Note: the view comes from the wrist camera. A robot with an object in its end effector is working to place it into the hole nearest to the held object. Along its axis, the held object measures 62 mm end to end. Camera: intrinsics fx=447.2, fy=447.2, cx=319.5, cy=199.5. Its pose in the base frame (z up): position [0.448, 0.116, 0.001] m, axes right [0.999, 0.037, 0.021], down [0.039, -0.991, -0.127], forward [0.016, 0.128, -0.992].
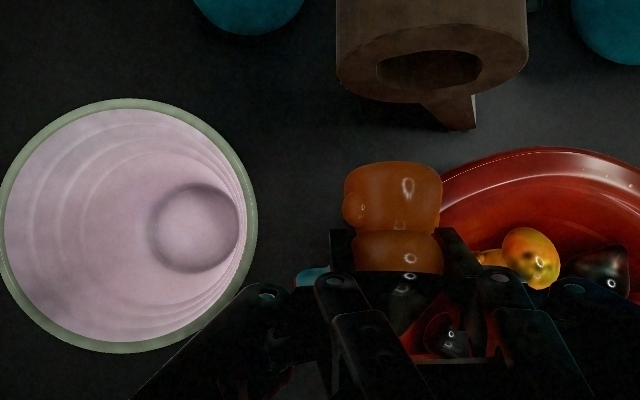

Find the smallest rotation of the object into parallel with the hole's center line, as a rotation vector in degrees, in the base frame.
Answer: [7, 0, 1]
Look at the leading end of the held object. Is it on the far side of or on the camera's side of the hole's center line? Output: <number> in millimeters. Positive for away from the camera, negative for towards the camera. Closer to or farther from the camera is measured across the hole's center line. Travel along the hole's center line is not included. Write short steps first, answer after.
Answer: Leading end at [390, 170], hole at [427, 72]
Gap along the axis ≈ 34.6 mm
Pushed straight in, it lands at [389, 83]
Its miss has a component of 8.5 px away from the camera
Scale that way ≈ 1.02 px/mm
Offset = 8.5 / 1.02 = 8.3 mm
Final answer: 8.3
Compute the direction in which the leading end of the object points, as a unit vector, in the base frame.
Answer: [-0.02, 0.99, -0.13]
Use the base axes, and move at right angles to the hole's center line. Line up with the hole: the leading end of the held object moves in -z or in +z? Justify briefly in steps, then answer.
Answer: Move right ≈ 14.5 mm, along [0.98, 0.03, 0.22]
Move away from the camera ≈ -8.3 mm, along [0.22, 0.01, -0.98]
z: 14.5 × 0.22 + -8.3 × -0.98 = 11.3 mm
Final answer: +z
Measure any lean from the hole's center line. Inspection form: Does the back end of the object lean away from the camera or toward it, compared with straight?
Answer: The back end leans 7° toward the camera.
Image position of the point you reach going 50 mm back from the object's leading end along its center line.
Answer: [393, 303]
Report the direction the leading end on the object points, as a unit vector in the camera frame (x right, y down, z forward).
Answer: [0.02, -0.97, 0.25]
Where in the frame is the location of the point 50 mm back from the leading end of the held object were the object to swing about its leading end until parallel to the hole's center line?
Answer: [392, 303]
